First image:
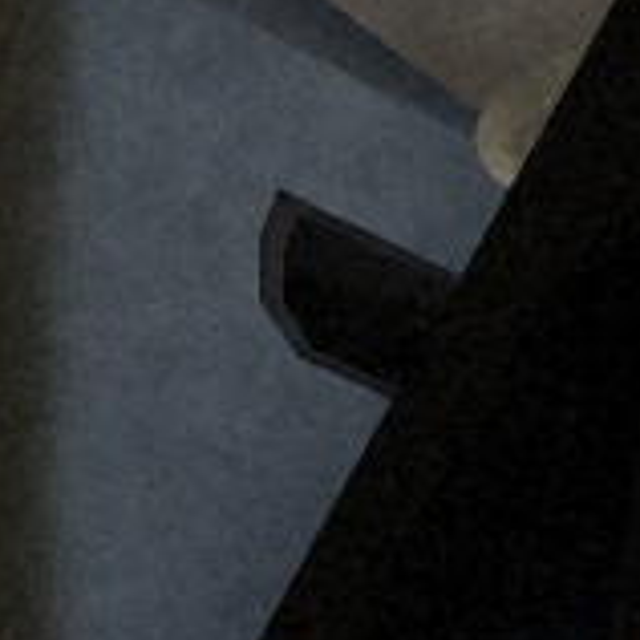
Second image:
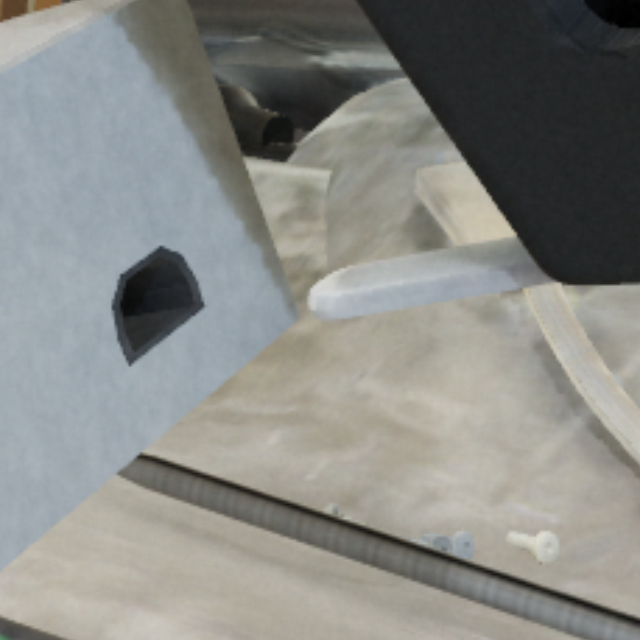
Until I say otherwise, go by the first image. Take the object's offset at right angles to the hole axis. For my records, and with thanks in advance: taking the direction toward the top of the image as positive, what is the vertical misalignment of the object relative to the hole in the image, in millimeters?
+2.6 mm
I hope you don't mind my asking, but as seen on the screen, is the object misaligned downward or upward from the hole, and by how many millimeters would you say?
Upward, 2.6 mm
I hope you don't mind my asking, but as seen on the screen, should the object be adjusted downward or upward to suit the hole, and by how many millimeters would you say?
Downward, 2.6 mm
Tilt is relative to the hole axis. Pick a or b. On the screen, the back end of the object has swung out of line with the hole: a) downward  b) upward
b
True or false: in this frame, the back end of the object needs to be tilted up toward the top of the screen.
False
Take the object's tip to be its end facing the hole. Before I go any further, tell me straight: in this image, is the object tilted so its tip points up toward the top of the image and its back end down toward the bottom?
No
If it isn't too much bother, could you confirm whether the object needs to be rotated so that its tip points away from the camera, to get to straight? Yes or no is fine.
No
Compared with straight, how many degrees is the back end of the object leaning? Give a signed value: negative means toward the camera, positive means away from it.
-4°
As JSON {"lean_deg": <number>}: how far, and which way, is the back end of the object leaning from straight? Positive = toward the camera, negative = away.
{"lean_deg": 4}
